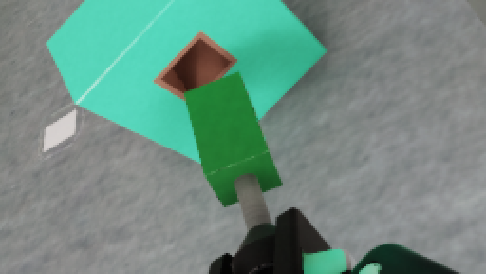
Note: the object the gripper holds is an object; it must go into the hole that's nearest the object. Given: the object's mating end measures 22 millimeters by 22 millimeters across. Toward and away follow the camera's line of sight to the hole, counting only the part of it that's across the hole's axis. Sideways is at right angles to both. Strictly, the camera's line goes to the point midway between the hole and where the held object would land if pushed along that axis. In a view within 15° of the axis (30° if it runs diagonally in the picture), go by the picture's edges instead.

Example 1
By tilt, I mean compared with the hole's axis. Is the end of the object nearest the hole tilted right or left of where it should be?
right
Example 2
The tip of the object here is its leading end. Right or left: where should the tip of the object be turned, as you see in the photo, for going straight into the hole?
left
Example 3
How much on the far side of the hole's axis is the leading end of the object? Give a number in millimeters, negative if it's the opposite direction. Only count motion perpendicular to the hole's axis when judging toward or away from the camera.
-2
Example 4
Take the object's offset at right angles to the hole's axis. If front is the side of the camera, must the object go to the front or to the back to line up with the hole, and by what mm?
To the back, 2 mm.
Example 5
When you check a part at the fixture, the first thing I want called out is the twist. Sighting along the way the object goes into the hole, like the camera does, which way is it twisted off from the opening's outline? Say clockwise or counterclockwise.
clockwise
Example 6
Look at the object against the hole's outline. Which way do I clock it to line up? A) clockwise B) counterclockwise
B
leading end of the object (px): (219, 99)
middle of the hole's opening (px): (197, 70)
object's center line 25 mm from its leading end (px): (235, 150)
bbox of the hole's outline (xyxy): [160, 37, 231, 100]
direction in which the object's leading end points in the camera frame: [-0.25, -0.67, 0.70]
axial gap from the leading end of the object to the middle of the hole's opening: 21 mm
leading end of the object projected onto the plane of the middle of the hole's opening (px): (195, 67)
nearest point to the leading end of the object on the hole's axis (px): (221, 102)
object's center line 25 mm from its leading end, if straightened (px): (253, 143)
